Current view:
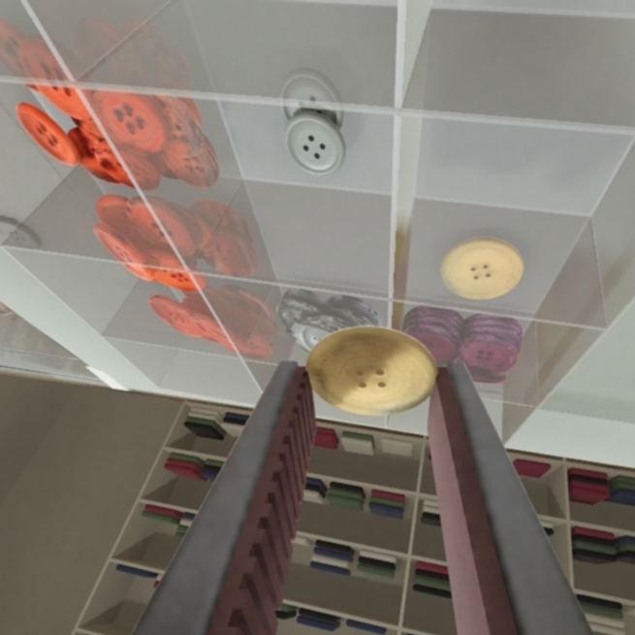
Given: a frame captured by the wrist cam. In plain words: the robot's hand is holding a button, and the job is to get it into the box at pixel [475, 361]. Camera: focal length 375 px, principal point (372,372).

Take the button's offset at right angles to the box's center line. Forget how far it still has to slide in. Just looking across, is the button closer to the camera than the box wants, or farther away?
closer
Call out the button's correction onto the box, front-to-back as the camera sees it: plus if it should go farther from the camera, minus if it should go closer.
+29.3 mm
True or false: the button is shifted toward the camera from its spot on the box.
True
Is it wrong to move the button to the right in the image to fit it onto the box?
No
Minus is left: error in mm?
-26.8 mm
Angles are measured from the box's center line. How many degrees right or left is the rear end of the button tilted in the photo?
8° right.
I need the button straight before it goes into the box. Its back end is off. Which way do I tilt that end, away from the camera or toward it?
Away from the camera.
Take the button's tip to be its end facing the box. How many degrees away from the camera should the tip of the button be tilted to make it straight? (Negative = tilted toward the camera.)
-9°
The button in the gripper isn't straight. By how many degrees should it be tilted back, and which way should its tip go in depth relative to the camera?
9°, tip toward the camera
